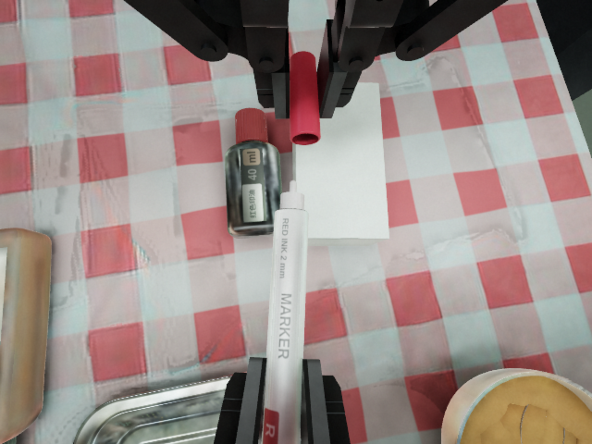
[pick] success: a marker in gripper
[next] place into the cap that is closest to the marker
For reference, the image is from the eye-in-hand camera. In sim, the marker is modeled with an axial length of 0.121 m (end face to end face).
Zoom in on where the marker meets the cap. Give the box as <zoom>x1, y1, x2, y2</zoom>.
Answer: <zoom>210, 120, 370, 280</zoom>
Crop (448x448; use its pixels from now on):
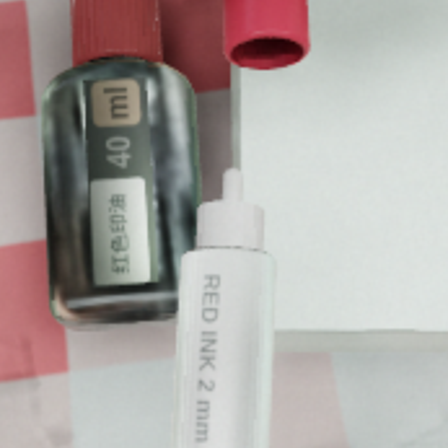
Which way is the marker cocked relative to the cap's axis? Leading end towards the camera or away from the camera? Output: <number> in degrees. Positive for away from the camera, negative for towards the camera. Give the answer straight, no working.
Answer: 1
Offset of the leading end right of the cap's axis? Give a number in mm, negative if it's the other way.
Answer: -6.0
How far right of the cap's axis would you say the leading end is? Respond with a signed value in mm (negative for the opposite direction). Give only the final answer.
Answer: -6.0
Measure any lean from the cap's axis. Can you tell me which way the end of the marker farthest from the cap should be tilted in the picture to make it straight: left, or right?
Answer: Right
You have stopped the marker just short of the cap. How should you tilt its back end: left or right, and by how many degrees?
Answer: Right, 4°
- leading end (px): [233, 168]
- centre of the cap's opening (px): [267, 53]
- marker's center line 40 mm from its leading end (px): [220, 424]
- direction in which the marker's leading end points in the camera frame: [0.05, -0.98, 0.19]
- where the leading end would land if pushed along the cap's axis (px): [230, 54]
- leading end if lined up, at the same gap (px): [271, 167]
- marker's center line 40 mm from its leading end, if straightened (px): [240, 424]
